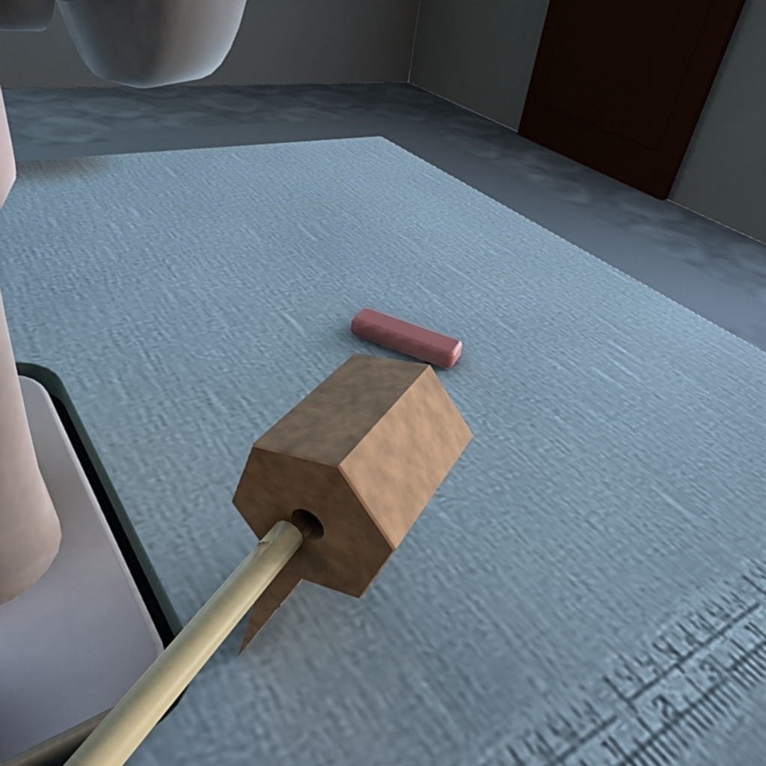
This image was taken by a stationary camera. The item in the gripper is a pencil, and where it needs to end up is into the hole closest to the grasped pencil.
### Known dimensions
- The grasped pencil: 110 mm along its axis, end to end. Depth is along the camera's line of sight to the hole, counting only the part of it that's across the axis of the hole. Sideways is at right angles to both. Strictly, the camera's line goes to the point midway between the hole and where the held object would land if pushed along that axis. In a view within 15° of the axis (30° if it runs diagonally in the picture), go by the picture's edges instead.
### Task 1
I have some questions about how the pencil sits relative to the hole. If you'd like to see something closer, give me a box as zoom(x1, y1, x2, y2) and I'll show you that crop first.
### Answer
zoom(190, 480, 340, 630)
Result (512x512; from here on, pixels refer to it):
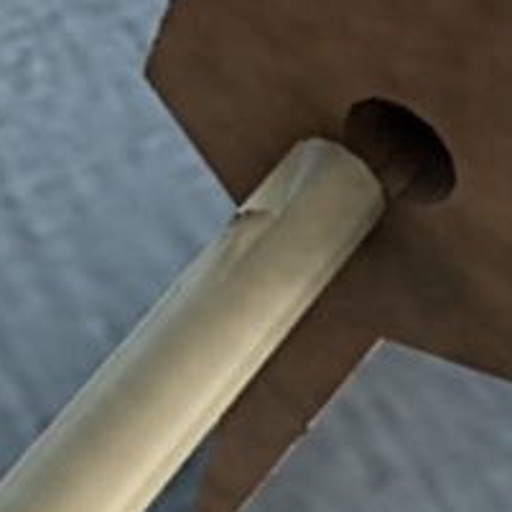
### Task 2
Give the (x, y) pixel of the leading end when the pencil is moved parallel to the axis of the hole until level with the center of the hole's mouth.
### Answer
(341, 177)
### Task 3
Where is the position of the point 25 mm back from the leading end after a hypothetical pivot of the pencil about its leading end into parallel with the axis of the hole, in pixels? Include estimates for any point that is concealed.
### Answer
(100, 451)
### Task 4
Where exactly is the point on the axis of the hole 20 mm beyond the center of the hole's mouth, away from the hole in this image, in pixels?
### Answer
(215, 365)
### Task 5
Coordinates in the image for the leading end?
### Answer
(337, 181)
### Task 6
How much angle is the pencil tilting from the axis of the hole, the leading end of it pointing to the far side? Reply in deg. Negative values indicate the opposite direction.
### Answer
-1
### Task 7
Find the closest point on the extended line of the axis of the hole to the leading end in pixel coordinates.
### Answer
(395, 156)
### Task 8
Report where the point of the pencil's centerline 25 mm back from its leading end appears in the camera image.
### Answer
(104, 459)
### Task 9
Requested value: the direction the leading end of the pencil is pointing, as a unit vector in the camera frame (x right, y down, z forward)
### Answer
[0.46, -0.50, 0.74]
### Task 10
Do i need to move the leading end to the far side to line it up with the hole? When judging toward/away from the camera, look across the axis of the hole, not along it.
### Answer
No
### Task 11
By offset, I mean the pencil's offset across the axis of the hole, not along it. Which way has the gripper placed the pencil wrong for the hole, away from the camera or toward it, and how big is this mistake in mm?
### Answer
Away from the camera, 7 mm.
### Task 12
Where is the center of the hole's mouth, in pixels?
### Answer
(399, 152)
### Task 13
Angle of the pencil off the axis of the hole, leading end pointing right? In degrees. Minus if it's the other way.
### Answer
-1
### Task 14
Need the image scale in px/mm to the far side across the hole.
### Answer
9.0
